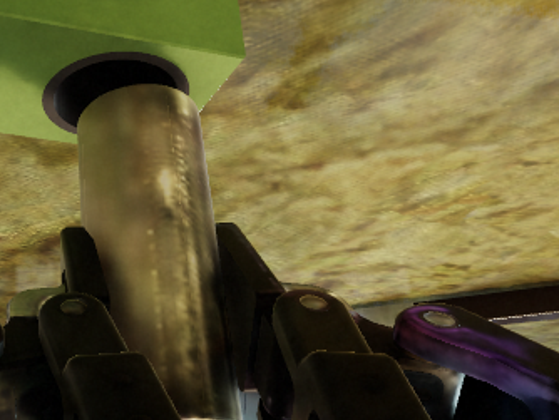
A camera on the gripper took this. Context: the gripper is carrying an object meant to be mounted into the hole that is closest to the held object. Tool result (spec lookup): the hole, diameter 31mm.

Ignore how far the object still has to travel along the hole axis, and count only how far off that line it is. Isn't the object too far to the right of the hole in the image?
Yes
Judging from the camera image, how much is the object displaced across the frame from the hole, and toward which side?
5.2 mm toward the right
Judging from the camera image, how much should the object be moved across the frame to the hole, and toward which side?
5.2 mm toward the left
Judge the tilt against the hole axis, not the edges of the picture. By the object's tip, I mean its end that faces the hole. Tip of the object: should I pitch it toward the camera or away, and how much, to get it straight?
Toward, 4°
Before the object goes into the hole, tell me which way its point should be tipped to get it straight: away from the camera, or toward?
Toward
